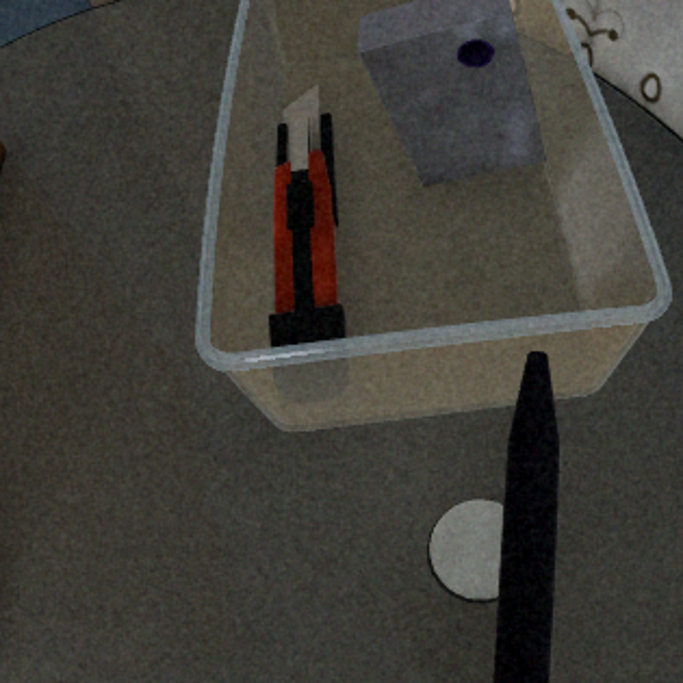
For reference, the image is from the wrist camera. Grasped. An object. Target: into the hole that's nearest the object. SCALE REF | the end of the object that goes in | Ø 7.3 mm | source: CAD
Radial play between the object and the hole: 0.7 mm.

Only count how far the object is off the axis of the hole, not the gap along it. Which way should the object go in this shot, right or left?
It should go left.
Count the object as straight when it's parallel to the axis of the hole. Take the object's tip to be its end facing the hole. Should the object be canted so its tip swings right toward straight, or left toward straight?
Left
